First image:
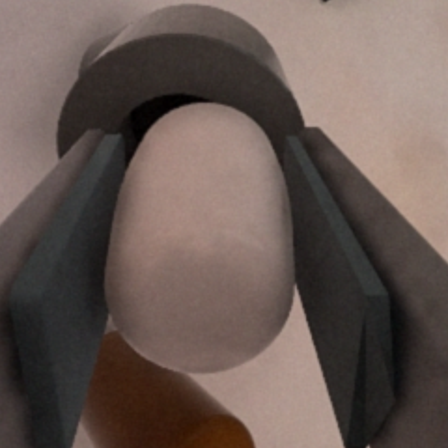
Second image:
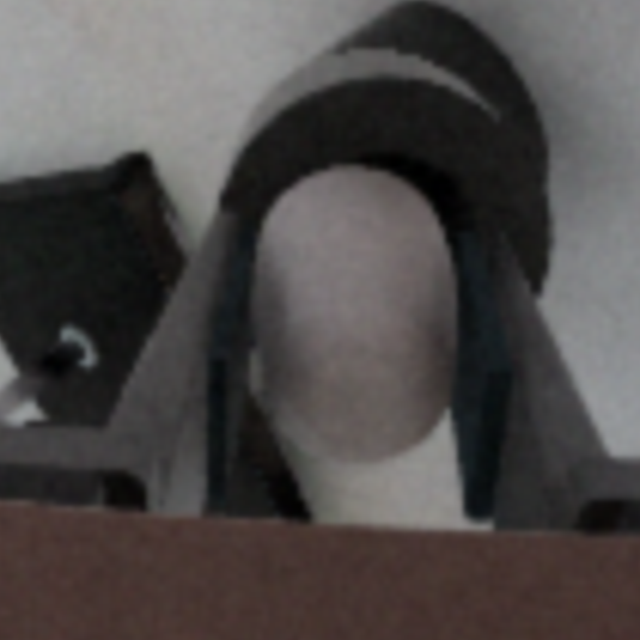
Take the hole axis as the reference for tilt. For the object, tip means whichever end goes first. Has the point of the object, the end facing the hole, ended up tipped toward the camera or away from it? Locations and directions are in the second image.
Toward the camera

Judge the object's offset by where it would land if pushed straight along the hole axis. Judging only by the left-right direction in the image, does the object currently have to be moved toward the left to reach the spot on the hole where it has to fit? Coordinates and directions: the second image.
No

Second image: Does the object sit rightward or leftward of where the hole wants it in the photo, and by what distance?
Leftward, 5.4 mm

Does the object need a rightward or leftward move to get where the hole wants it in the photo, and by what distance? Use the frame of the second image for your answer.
Rightward, 5.4 mm

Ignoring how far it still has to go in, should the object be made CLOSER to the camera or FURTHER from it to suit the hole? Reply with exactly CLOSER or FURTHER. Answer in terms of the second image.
FURTHER

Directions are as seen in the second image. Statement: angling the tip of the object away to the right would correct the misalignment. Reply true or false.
false

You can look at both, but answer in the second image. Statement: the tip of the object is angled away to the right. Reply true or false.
true
